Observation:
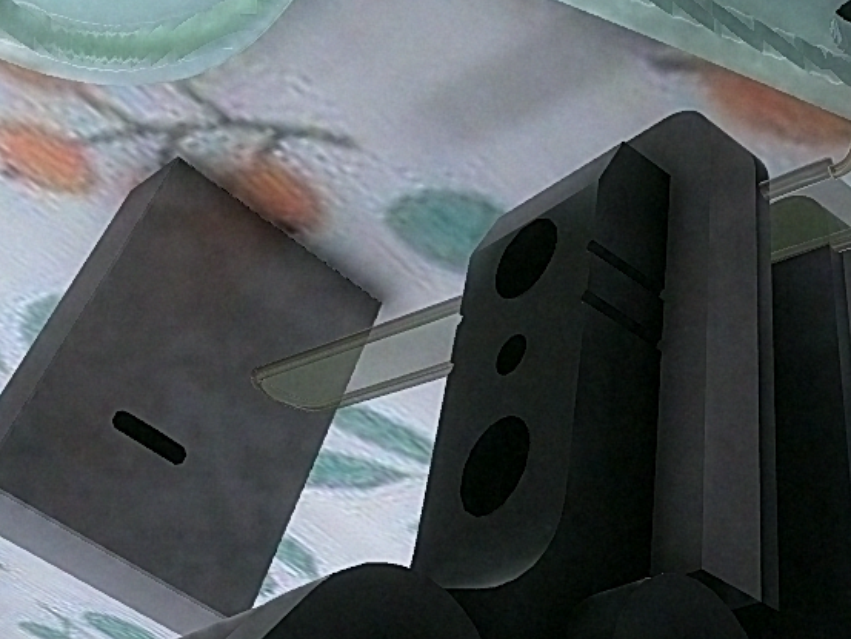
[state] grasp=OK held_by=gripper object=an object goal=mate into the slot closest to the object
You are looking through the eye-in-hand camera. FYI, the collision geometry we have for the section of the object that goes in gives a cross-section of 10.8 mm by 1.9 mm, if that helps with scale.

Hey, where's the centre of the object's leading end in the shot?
x=273, y=396

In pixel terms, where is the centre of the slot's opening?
x=150, y=437

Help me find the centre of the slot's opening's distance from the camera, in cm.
18.2 cm

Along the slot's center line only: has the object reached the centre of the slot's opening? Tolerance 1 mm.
No

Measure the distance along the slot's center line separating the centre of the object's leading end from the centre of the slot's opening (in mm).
30.3 mm

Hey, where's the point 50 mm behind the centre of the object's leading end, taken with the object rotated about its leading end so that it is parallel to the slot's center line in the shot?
x=543, y=291

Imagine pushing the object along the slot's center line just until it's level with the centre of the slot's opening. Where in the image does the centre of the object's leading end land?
x=162, y=439

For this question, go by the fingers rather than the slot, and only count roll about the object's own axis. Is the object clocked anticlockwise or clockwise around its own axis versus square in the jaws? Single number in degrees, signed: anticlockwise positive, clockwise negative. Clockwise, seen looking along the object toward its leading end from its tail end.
0

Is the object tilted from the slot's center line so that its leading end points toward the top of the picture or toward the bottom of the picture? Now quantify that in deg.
Up, 1°

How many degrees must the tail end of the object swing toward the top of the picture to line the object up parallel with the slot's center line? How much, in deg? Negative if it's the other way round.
+1

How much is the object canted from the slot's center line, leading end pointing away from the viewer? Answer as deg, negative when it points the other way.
0

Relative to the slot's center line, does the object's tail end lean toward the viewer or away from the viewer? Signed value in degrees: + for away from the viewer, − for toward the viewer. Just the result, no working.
0

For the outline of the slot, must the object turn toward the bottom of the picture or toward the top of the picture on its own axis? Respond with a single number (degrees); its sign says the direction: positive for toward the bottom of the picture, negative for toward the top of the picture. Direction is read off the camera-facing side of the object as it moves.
-6

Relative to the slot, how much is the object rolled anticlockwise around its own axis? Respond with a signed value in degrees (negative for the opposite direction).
+6

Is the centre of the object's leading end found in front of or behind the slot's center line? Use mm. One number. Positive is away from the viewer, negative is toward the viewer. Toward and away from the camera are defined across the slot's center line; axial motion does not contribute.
+1.5

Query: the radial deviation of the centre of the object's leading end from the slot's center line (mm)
1.8 mm
